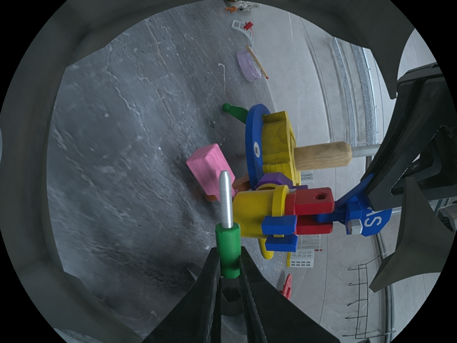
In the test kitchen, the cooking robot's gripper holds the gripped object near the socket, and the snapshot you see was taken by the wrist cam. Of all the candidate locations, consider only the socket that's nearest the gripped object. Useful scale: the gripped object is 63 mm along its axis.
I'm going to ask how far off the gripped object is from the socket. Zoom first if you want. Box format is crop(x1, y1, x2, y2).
crop(150, 180, 280, 310)
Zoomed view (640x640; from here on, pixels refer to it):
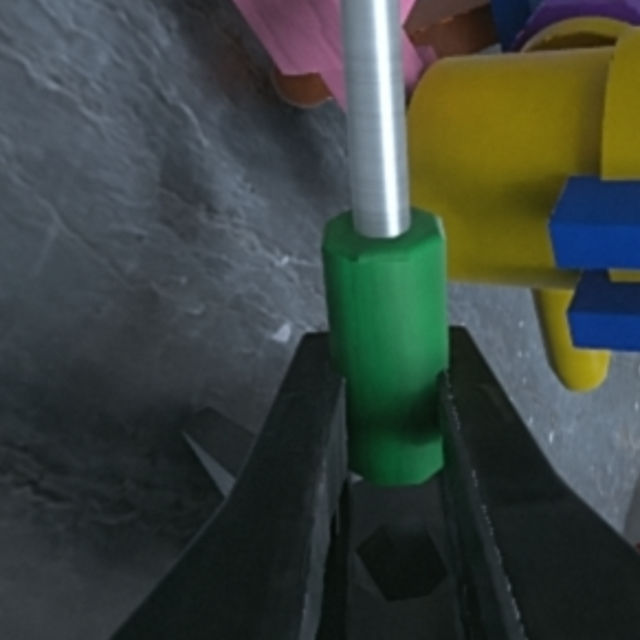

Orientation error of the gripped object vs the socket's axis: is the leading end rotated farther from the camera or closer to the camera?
closer

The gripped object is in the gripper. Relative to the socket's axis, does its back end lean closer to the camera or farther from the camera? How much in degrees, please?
farther, 4°

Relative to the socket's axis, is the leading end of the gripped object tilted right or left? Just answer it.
left

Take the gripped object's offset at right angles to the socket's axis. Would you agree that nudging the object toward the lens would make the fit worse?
Yes

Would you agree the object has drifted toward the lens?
Yes

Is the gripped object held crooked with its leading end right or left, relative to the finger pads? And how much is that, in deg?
0°
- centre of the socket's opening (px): (403, 558)
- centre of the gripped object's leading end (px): (395, 455)
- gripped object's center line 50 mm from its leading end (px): (373, 80)
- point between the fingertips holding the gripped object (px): (387, 371)
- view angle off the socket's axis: 34°
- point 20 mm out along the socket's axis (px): (366, 487)
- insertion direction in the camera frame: [0.26, 0.93, 0.26]
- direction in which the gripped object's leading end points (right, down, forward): [0.05, 0.99, 0.13]
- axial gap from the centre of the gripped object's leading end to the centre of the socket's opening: 27.8 mm
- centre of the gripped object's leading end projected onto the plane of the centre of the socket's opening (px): (444, 560)
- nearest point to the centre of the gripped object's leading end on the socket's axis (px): (349, 454)
